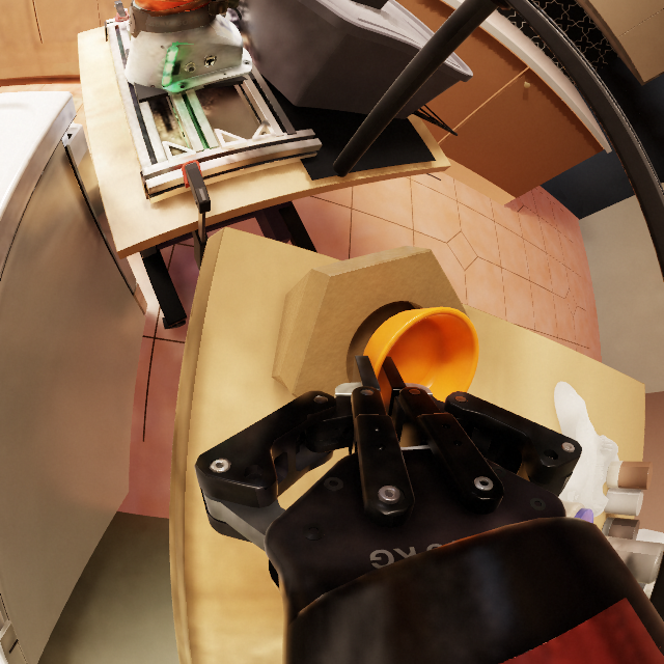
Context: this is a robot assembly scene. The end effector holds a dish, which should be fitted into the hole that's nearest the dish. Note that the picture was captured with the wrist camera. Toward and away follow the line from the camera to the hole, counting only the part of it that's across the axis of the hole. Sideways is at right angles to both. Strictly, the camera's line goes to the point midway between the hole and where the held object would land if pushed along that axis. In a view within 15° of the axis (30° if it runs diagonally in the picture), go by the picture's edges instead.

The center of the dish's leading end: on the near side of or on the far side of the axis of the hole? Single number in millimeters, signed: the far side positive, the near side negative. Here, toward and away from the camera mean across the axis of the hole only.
-9.1
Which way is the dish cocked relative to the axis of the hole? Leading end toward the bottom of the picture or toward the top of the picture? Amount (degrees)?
up, 1 degree
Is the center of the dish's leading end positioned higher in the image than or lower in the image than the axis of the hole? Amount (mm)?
higher, 1.1 mm
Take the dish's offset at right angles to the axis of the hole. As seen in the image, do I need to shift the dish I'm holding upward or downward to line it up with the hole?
downward
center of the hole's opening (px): (395, 354)
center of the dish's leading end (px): (403, 357)
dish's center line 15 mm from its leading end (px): (417, 367)
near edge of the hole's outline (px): (356, 330)
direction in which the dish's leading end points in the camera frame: [-0.40, -0.32, 0.86]
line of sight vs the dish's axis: 43 degrees
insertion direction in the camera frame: [-0.40, -0.30, 0.87]
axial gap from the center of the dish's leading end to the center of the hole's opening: 18.1 mm
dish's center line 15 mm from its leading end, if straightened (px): (417, 366)
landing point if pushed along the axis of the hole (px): (387, 347)
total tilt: 1 degree
